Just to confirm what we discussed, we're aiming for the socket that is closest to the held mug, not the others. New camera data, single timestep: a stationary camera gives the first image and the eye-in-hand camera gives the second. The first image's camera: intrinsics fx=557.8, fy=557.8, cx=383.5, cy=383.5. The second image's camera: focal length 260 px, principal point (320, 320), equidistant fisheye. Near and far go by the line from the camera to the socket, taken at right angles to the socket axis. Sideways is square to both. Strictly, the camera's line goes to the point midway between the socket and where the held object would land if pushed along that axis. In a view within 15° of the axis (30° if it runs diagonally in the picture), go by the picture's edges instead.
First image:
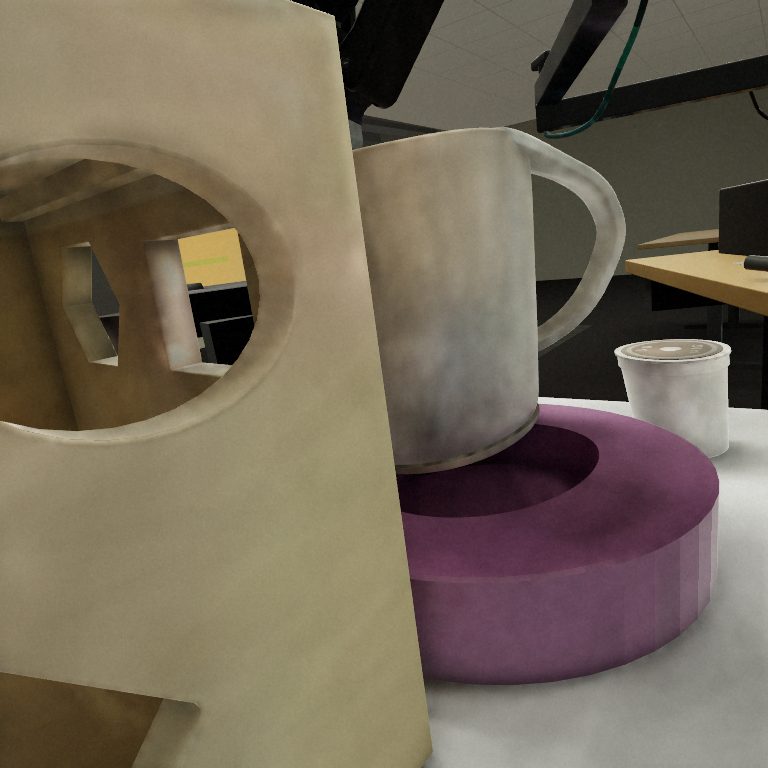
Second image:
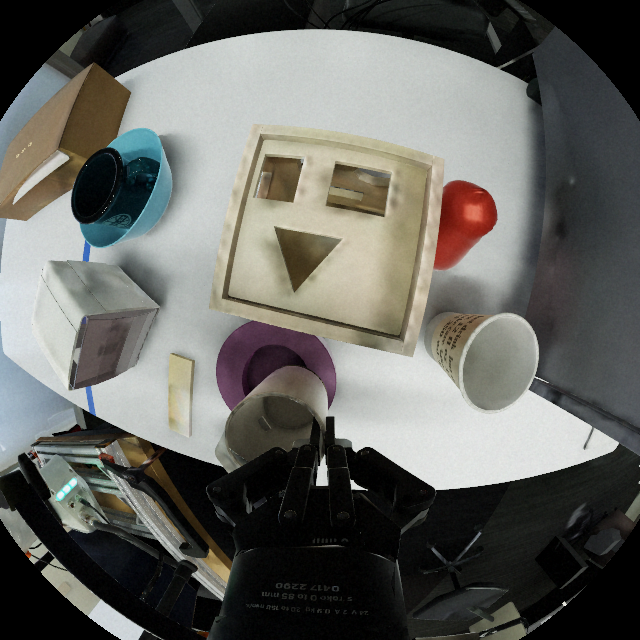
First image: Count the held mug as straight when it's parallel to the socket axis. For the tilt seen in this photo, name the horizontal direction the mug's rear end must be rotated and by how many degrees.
Right, 2°
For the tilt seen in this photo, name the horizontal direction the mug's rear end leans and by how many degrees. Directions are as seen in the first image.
Left, 2°
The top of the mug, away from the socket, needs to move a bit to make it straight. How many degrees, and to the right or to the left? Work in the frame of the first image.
2° to the right
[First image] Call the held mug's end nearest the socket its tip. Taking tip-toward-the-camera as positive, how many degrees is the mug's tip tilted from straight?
-5 degrees
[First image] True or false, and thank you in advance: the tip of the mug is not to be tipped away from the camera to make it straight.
True
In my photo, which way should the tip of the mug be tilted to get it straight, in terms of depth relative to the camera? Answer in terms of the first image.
Toward the camera
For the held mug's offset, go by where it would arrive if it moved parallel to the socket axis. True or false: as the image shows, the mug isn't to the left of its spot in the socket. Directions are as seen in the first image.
False
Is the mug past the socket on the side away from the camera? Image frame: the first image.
Yes
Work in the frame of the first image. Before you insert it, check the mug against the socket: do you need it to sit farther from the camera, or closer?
Closer
